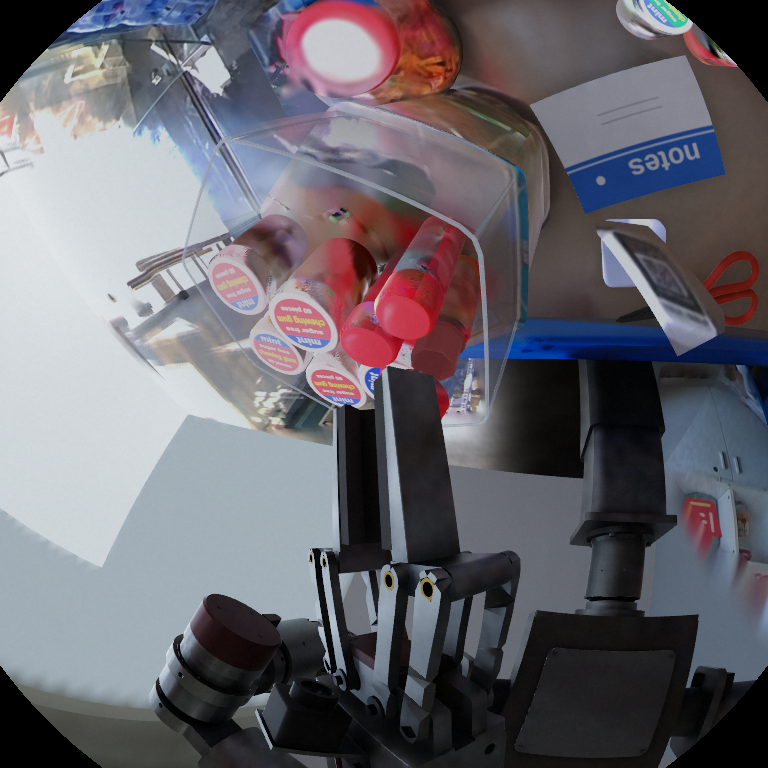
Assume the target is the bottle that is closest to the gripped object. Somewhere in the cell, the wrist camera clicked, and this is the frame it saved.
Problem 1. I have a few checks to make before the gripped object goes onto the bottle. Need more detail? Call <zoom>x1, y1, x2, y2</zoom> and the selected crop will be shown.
<zoom>380, 320, 490, 430</zoom>
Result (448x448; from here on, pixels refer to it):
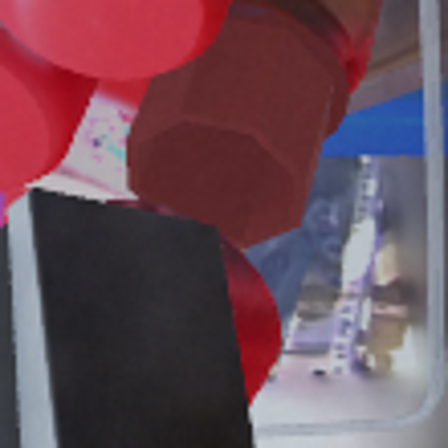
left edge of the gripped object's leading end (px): (55, 242)
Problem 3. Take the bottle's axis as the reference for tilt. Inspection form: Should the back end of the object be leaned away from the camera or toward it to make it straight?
The back end should be leaned 7° away from the camera.
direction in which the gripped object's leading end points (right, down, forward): [0.50, -0.61, 0.61]
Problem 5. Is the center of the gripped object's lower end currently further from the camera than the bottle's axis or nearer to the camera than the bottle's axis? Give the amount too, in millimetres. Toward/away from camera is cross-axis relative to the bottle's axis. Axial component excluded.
2.1 mm further
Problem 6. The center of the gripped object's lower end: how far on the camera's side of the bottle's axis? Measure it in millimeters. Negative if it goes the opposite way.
-2.1
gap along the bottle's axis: 17.1 mm
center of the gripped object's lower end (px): (165, 300)
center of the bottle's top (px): (214, 183)
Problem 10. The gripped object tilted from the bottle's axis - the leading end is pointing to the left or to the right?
right
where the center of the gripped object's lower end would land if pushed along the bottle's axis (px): (203, 191)
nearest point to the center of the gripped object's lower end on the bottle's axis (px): (176, 292)
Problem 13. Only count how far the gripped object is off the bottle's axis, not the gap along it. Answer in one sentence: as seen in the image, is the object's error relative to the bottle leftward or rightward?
Its error is leftward.
